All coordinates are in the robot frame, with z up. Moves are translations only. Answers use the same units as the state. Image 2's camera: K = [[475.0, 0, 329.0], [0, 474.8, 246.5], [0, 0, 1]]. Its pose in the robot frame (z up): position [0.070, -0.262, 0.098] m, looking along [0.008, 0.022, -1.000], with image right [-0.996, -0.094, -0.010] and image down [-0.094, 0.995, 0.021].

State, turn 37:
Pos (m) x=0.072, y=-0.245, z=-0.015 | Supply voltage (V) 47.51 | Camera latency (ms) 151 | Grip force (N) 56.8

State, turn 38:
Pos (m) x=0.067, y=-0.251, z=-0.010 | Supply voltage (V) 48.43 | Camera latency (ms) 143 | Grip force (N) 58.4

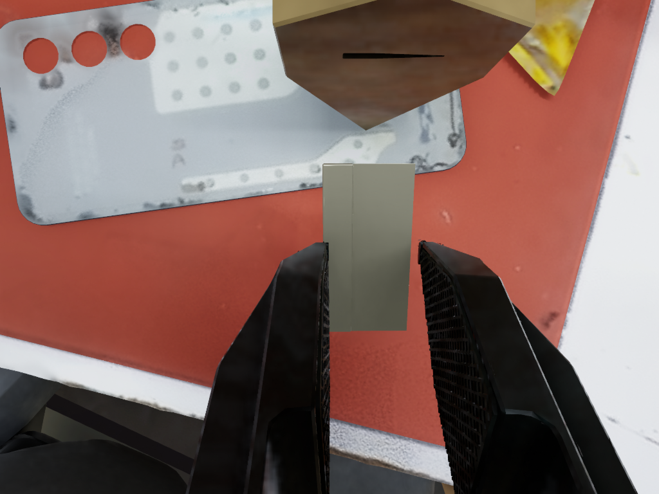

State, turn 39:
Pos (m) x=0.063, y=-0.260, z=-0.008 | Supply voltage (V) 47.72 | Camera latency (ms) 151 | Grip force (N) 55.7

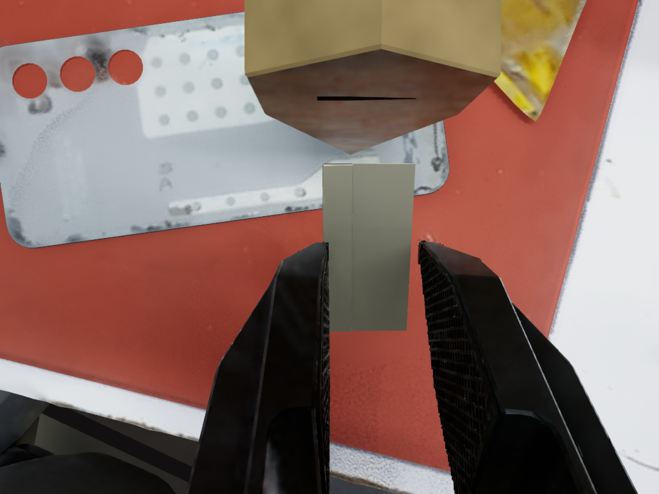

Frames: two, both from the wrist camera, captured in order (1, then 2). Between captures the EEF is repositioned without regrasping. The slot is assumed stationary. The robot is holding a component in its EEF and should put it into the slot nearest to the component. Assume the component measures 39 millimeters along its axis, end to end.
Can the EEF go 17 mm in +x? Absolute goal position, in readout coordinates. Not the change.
x=0.080, y=-0.260, z=-0.008
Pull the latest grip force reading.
55.7 N
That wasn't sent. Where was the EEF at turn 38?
x=0.067, y=-0.251, z=-0.010
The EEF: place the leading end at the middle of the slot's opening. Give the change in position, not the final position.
x=0.002, y=-0.014, z=-0.002
